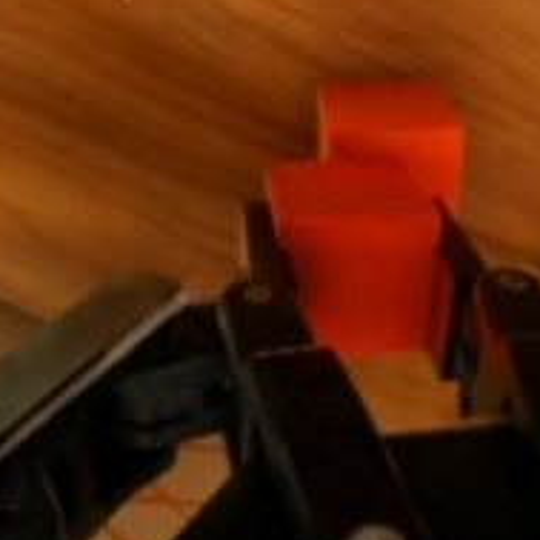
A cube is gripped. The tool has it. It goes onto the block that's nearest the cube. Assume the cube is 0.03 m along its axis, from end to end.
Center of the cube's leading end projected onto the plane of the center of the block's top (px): (333, 214)
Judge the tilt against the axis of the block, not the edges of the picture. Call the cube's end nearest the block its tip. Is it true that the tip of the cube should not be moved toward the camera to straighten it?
No
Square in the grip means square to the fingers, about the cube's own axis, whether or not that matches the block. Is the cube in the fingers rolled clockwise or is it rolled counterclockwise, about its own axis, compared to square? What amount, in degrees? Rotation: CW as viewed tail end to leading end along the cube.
Counterclockwise, 2°
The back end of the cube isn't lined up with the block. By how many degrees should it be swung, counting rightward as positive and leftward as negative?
-5°
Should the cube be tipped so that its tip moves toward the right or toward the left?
Its tip should move toward the right.
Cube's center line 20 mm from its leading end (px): (350, 265)
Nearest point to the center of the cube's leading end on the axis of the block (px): (397, 200)
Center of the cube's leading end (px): (334, 221)
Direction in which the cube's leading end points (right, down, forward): [0.04, -0.30, 0.95]
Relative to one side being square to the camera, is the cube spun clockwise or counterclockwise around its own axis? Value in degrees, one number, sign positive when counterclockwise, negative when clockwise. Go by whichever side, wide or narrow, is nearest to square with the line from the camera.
-19
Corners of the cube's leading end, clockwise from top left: (265, 161), (404, 154), (398, 277), (266, 284)
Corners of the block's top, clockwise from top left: (329, 131), (465, 127), (454, 249), (327, 254)
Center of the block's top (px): (395, 193)
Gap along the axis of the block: 3.0 mm
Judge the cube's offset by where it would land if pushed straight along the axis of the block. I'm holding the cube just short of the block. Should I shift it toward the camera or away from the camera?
I should shift it toward the camera.
